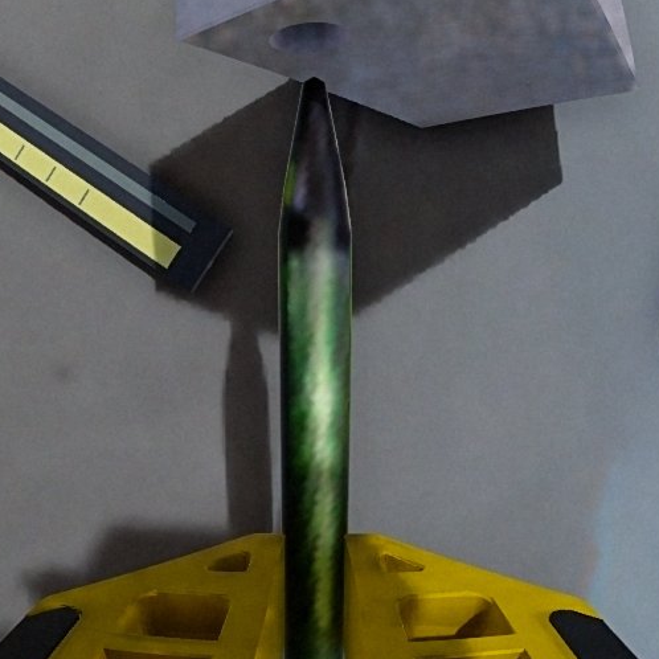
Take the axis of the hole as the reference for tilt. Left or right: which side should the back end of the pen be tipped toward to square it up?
Right

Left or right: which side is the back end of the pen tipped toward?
Left

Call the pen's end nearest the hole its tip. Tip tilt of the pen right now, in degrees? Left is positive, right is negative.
-4°

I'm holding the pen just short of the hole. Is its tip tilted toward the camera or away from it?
Toward the camera.

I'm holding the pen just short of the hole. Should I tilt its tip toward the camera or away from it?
Away from the camera.

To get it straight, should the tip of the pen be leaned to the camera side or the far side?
Lean it 5° to the far side.
